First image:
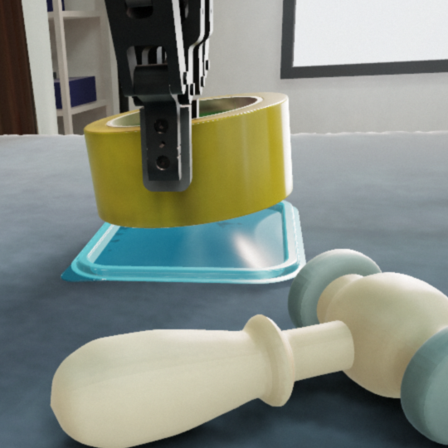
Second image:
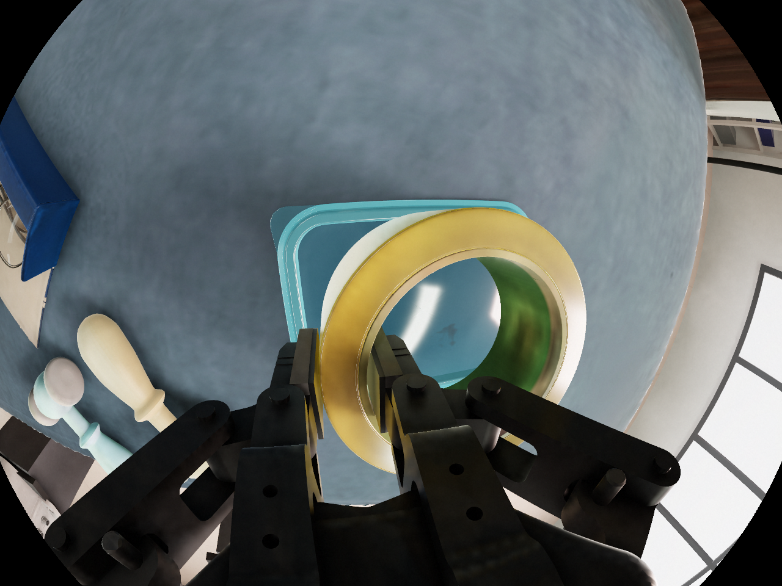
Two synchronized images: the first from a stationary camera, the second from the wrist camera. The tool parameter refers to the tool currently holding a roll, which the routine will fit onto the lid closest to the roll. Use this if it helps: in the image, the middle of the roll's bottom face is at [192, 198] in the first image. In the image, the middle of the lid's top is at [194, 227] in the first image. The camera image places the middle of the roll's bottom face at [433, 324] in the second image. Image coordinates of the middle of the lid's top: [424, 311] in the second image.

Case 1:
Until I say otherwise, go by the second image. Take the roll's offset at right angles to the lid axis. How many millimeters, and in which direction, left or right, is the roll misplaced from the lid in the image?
1.3 mm, left
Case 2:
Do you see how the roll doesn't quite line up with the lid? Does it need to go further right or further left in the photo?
It needs to go further right.
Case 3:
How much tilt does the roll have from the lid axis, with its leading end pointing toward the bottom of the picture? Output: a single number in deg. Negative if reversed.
5.3
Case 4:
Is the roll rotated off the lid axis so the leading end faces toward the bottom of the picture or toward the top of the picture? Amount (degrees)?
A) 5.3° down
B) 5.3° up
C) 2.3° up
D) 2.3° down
A
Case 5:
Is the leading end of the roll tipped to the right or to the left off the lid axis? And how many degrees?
Right, 0.7°
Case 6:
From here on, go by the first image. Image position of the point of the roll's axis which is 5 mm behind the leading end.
[191, 189]
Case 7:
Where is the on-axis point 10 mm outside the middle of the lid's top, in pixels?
[193, 210]
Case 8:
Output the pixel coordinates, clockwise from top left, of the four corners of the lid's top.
[123, 198], [291, 196], [302, 272], [66, 268]
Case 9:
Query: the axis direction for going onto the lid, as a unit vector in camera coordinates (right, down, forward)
[0.07, 0.92, 0.39]
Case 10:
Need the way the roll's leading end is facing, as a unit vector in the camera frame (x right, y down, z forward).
[0.17, 0.91, 0.37]
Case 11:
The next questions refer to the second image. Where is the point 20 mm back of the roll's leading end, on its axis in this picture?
[448, 339]
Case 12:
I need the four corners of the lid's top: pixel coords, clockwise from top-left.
[278, 215], [535, 208], [515, 371], [310, 409]
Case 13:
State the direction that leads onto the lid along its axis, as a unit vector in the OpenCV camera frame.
[-0.22, -0.32, 0.92]
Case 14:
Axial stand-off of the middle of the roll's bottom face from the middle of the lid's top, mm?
17.1 mm
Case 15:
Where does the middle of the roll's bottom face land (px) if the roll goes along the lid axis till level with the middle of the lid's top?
[422, 311]
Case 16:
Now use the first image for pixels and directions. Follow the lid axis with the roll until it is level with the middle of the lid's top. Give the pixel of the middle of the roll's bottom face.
[193, 228]
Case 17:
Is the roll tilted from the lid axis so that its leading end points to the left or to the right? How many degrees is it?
Right, 5.4°
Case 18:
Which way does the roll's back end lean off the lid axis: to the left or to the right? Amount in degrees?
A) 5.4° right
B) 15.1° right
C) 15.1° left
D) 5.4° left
D
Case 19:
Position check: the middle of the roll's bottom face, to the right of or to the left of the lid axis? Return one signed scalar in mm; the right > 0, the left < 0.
-0.6
